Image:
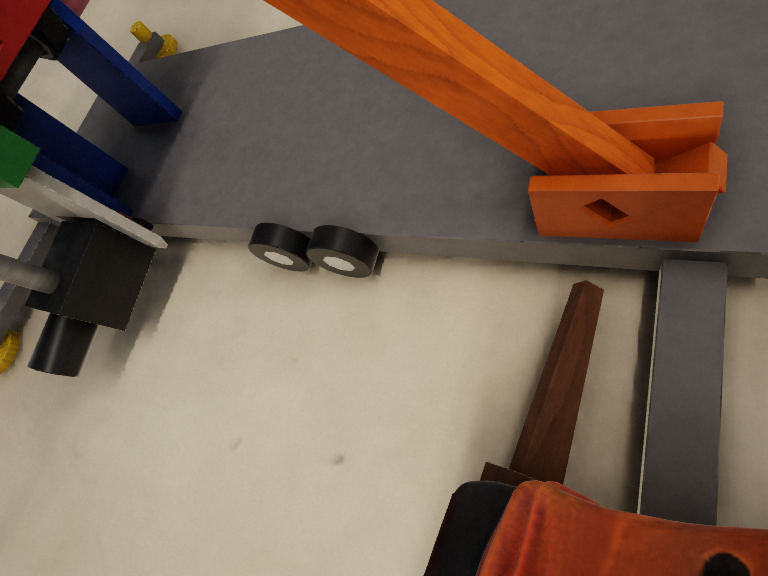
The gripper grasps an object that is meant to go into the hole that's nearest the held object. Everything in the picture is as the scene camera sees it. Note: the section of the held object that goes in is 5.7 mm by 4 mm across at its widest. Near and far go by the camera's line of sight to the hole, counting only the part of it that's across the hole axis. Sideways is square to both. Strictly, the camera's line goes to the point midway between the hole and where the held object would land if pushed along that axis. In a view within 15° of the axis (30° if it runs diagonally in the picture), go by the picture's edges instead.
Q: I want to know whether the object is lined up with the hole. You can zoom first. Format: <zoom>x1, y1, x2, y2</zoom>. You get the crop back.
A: <zoom>420, 130, 750, 460</zoom>
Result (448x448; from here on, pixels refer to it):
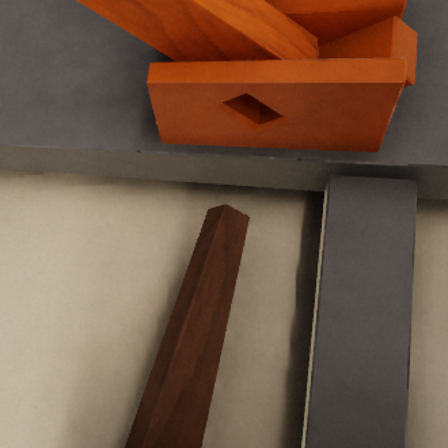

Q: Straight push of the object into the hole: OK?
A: No. Swing the object's rear end 6.9 degrees right and 4.4 degrees away from the camera, pivoting on its leading end. Twist it 8.9 degrees clockwise, as seen from its rear end. Move the object 0.0015 m right and 0.0016 m towards the camera. Then push it straight in.
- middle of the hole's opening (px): (251, 112)
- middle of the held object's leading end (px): (229, 212)
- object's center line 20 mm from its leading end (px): (194, 335)
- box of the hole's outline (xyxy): [219, 95, 284, 128]
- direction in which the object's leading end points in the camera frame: [0.38, -0.88, 0.30]
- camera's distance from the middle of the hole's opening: 10.6 cm
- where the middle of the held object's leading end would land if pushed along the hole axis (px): (240, 117)
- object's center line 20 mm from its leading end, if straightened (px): (212, 341)
